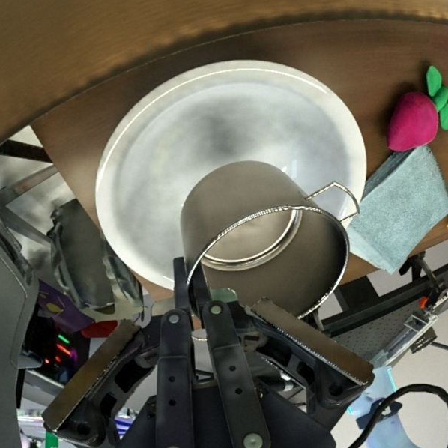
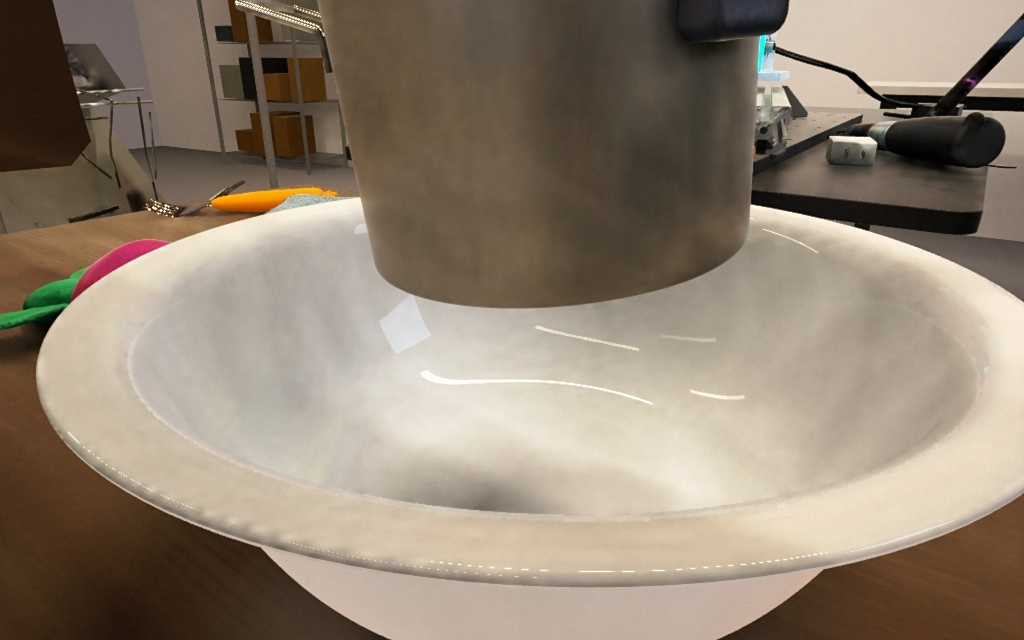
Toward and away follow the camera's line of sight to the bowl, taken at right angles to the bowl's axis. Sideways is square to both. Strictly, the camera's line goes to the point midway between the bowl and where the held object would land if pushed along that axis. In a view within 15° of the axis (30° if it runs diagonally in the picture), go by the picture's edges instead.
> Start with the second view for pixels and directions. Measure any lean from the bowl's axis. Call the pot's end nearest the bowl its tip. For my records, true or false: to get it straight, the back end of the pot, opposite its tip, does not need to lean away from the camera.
False

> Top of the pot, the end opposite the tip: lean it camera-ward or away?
Away

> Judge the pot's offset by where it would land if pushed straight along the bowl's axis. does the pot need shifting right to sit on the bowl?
no

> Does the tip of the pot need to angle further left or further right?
Further left

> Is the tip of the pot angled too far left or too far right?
Too far right
